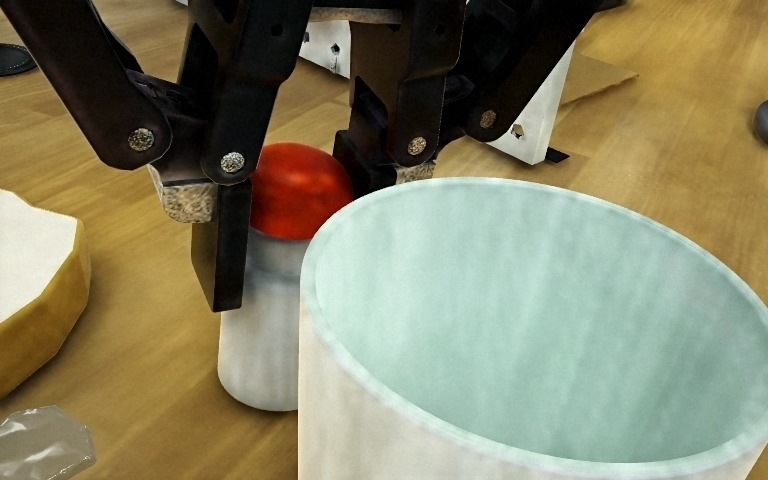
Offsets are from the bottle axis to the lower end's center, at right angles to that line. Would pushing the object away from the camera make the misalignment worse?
No
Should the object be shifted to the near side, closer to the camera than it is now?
No
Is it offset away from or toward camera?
Toward
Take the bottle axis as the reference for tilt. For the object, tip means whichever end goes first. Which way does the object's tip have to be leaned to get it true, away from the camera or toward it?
Toward
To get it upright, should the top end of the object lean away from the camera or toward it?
away
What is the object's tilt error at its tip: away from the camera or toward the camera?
The tip is off by 7.5° away from the camera.
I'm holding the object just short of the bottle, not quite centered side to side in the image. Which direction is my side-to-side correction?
Leftward.
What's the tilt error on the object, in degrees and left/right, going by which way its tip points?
4.6° left
